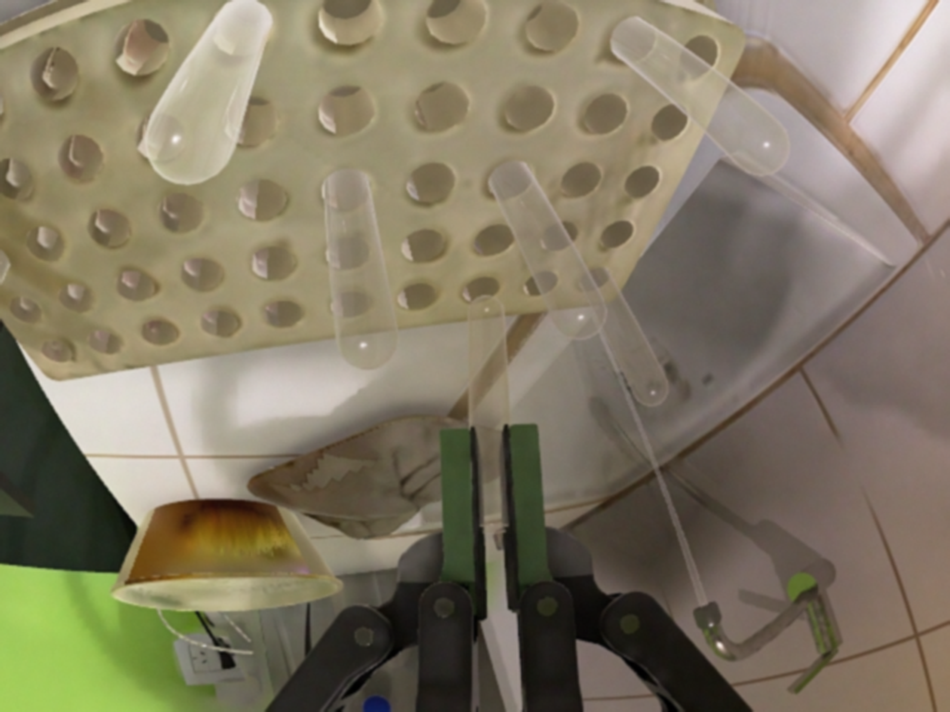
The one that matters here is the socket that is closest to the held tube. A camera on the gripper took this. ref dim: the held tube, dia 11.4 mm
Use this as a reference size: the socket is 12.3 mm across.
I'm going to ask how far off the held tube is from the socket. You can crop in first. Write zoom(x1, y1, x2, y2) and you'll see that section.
zoom(400, 250, 570, 420)
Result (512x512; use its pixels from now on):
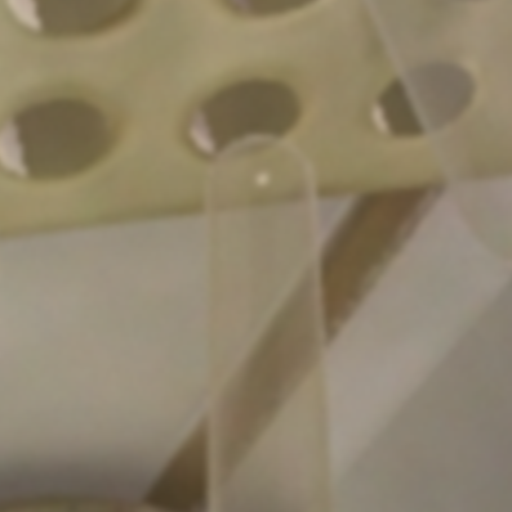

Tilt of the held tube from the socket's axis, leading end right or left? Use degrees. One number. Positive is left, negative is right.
-14

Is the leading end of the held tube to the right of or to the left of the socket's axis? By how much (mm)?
right, 0.3 mm

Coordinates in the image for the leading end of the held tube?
(259,146)

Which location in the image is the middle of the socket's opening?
(246,118)

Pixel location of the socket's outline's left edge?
(192,137)

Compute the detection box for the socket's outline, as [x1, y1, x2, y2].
[191, 78, 300, 156]

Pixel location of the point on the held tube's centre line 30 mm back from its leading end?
(267,398)

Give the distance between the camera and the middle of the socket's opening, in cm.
15.5 cm

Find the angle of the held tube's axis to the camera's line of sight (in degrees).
52°

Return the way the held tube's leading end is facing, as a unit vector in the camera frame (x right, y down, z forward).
[-0.01, -0.85, 0.52]

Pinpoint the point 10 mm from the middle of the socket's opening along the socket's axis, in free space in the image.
(271,189)

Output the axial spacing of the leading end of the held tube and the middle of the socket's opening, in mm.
4.0 mm

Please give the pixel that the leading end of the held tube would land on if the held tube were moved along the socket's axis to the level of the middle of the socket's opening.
(249,119)
